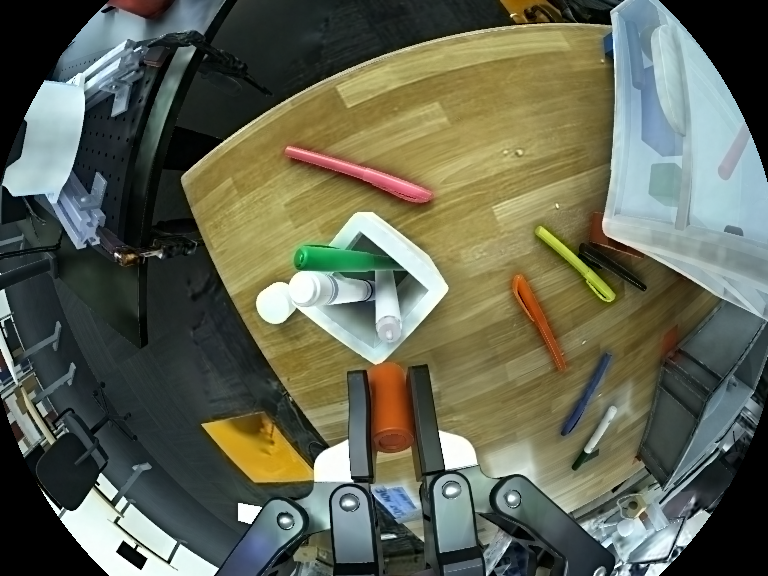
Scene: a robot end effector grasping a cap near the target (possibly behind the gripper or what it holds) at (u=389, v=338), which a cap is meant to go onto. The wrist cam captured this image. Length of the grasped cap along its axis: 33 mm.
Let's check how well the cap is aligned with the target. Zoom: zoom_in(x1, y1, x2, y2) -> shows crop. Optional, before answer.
zoom_in(310, 300, 440, 430)
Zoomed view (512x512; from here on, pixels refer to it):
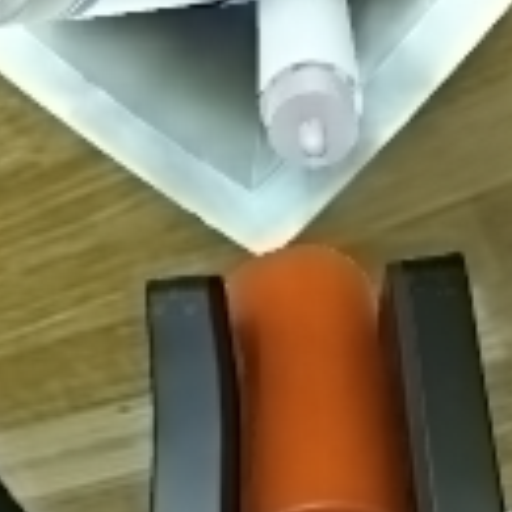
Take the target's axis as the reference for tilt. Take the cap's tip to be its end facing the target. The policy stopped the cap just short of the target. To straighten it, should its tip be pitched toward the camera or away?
Its tip should be pitched away from the camera.
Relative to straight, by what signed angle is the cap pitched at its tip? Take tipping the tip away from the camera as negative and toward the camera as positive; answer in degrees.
+6.5°
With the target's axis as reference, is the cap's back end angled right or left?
Right
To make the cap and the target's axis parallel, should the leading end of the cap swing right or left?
Right
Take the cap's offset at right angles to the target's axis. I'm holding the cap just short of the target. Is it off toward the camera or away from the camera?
It's off away from the camera.
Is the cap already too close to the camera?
No
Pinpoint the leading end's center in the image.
[297, 302]
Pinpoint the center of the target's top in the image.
[314, 150]
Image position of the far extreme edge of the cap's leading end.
[293, 356]
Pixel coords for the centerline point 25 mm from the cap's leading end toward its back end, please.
[317, 488]
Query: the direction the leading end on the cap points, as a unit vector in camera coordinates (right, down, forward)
[-0.06, -0.39, 0.92]
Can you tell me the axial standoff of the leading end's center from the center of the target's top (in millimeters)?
31.1 mm
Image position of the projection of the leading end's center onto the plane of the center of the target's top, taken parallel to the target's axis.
[306, 165]
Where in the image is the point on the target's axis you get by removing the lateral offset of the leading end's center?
[307, 285]
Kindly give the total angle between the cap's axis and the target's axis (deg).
9.0 deg
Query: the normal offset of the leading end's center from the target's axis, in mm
2.4 mm
